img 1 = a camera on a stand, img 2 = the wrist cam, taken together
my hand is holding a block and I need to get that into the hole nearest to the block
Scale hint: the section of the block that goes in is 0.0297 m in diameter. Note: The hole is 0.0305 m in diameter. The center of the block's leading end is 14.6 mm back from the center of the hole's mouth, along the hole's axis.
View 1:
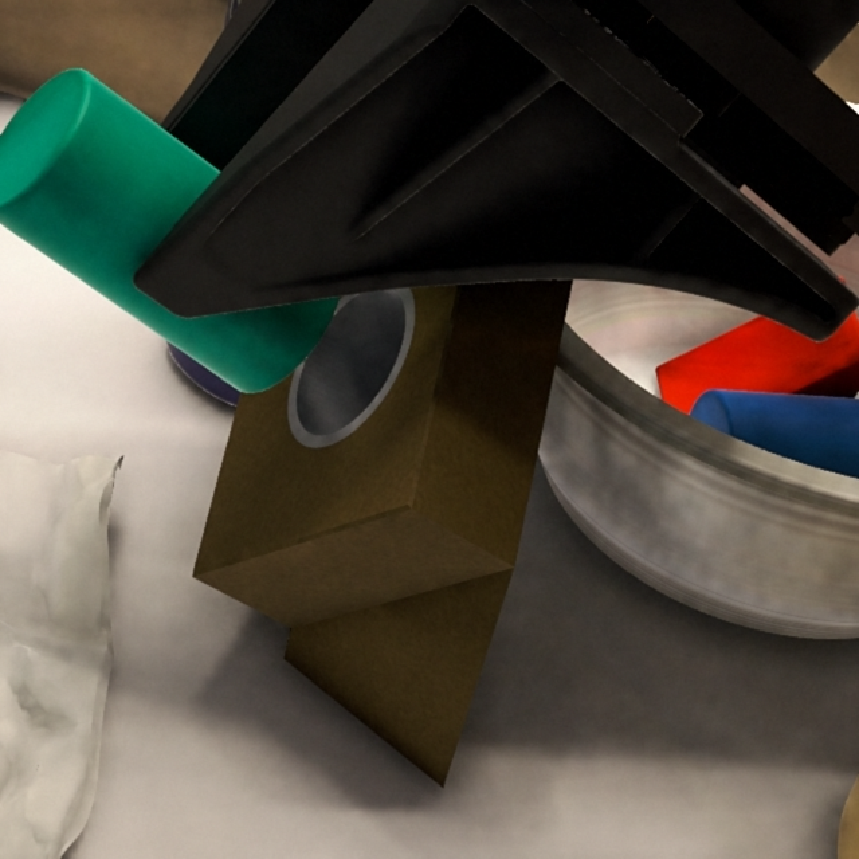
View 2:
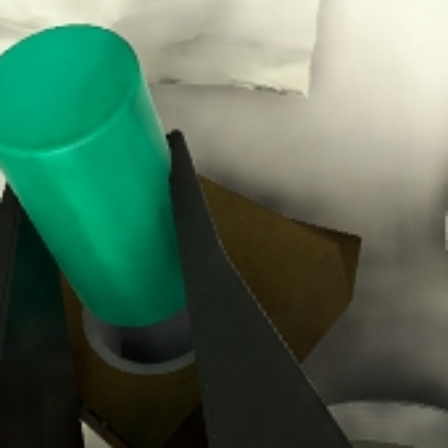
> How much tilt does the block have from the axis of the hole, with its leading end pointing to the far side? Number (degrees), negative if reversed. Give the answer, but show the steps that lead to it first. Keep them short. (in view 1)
If it were straight, the block would be seen about 62° from end-on
It's seen about 64° from end-on
Its tail end leans 64 - 62 = 2° to the far side, so its leading end points to the near side
Answer: -2
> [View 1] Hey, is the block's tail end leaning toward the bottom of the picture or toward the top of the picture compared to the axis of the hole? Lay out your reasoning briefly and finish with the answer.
Leading end at [287, 324]
50 mm back along its center line: [75, 171]
If it were straight, that would be at [65, 192]
The difference has a component of 23.1 px toward the top of the picture
At about 5.84 px/mm, that's 23.1 / 5.84 = 4.0 mm
Its tail end leans asin(4.0 / 50) = 5° that way, so its leading end points toward the bottom of the picture
Answer: up
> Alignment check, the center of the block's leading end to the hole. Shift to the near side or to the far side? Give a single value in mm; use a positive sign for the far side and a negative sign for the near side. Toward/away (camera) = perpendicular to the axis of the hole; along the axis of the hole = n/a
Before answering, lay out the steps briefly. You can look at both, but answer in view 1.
View 1: leading end at [287, 324], hole at [350, 360]
View 2: leading end at [138, 266], hole at [155, 303]
Let g be the gap along the axis, d the offset away from view 1's camera, and s the offset downward in view 1
s ≈ 0.2 mm
In view 1 it looks 13.0 mm out along the axis: 0.87 g + 0.49 d = 13.0
In view 2 it looks 0.5 mm across the axis (right is positive): 0.99 d + 0.13 s = 0.5
Solving: g = 14.7 mm, d = 0.5 mm
Answer: -0.5
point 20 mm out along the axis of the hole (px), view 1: [266, 310]
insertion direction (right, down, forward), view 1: [0.73, 0.43, 0.52]
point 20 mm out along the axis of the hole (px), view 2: [129, 253]
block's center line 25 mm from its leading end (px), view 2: [107, 202]
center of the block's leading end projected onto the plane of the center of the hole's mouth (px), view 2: [156, 302]
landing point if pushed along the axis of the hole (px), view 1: [348, 360]
